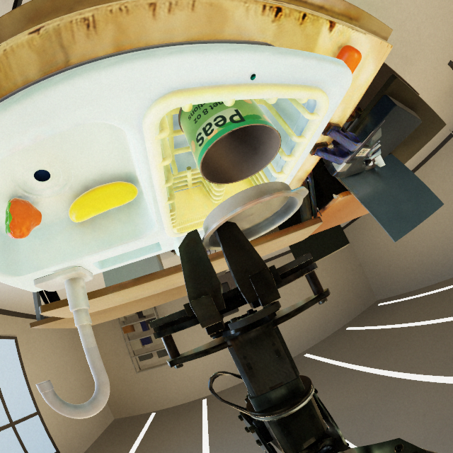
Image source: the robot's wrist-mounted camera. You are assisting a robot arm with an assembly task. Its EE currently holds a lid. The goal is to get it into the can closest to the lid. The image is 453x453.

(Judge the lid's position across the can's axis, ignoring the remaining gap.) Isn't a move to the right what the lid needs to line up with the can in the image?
Yes
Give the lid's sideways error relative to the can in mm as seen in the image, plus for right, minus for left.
-12.9 mm
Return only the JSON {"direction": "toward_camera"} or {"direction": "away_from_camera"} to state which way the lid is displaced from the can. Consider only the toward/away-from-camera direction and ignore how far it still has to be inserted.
{"direction": "toward_camera"}
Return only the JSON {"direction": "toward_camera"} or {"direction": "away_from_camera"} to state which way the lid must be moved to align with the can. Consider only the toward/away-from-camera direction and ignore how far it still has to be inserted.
{"direction": "away_from_camera"}
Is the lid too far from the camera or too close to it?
Too close to the camera, by 7.3 mm.
